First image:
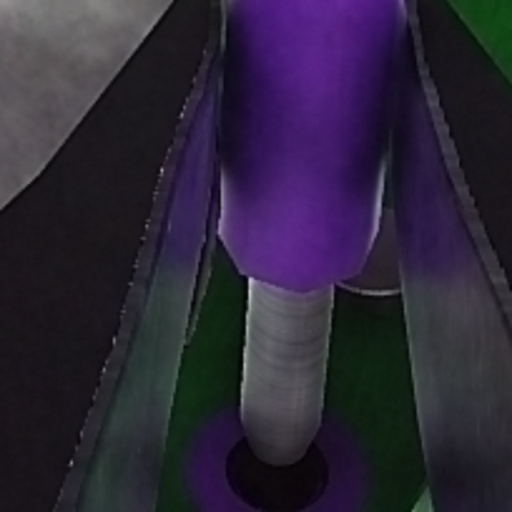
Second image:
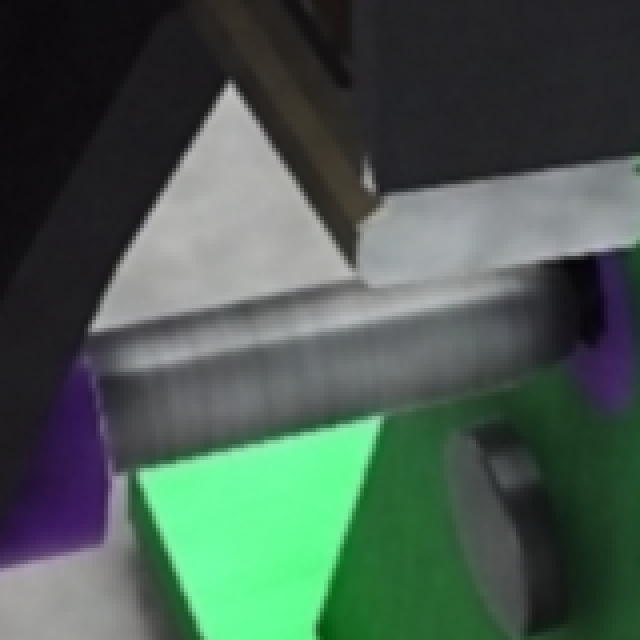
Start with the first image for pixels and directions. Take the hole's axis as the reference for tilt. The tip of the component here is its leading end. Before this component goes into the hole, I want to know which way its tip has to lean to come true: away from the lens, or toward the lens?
Toward the lens
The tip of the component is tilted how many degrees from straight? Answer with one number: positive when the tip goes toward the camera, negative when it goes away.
-6°
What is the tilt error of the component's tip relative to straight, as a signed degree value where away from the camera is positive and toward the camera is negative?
+6°
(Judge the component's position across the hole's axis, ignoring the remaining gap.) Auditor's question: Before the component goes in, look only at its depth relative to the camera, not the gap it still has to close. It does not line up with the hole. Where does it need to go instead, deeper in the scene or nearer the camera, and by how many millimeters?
Nearer the camera, 2.8 mm
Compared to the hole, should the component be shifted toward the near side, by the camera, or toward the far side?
Toward the near side, 2.8 mm.
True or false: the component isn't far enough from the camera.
False
